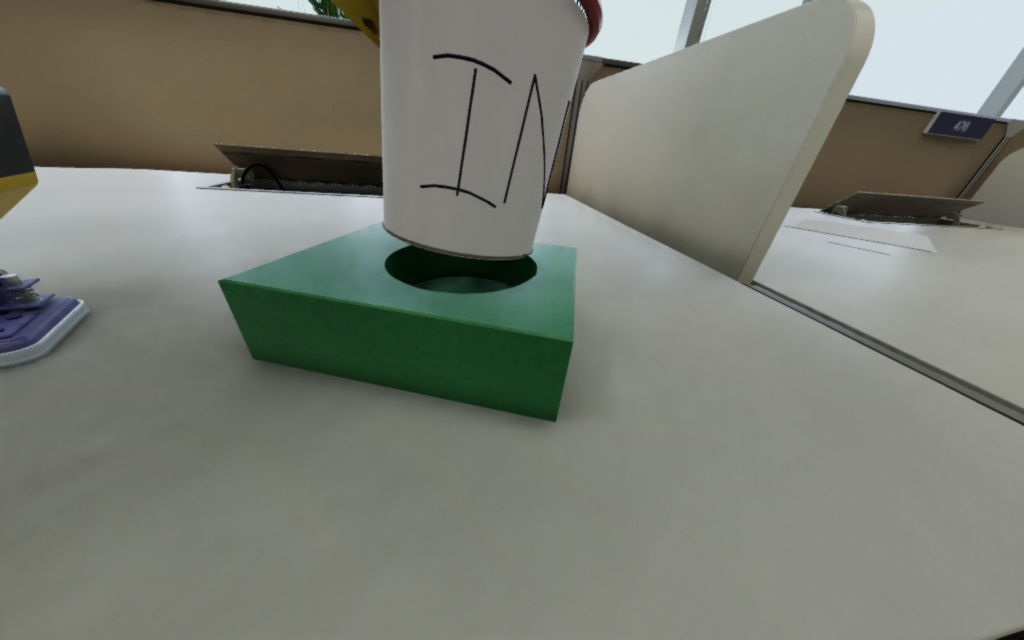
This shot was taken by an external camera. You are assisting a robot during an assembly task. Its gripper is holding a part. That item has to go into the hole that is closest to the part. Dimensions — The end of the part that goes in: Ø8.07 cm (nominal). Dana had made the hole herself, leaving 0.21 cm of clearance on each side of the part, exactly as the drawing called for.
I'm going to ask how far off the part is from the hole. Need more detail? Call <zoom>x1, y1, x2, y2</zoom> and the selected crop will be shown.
<zoom>210, 0, 720, 510</zoom>
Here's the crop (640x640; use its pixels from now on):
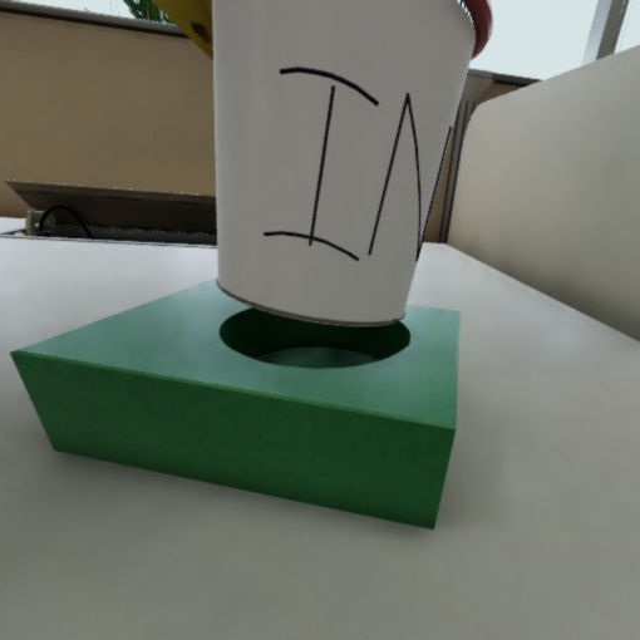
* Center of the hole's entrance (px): (318, 327)
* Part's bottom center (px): (315, 298)
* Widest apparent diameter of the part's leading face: 190 px
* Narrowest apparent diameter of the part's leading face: 45 px
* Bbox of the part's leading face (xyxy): [216, 274, 404, 329]
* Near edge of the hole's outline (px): (319, 368)
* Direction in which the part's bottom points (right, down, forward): [-0.20, 0.87, 0.45]
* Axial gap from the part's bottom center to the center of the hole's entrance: 0.0135 m
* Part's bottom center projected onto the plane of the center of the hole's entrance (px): (315, 327)
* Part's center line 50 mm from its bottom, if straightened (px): (314, 163)
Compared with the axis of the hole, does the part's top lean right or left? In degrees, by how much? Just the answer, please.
Right, 8°
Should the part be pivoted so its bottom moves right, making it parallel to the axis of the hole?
Yes
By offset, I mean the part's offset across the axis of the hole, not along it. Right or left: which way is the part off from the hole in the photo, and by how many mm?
Left, 1.4 mm
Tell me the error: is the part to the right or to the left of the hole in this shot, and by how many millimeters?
To the left, 1.4 millimeters
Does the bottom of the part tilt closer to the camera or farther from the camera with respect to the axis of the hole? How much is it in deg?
Closer, 2°
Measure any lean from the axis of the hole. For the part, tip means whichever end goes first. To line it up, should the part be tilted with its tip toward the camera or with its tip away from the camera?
Tilt it 2° with its tip away from the camera.
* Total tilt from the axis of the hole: 8°
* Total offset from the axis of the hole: 0.0014 m
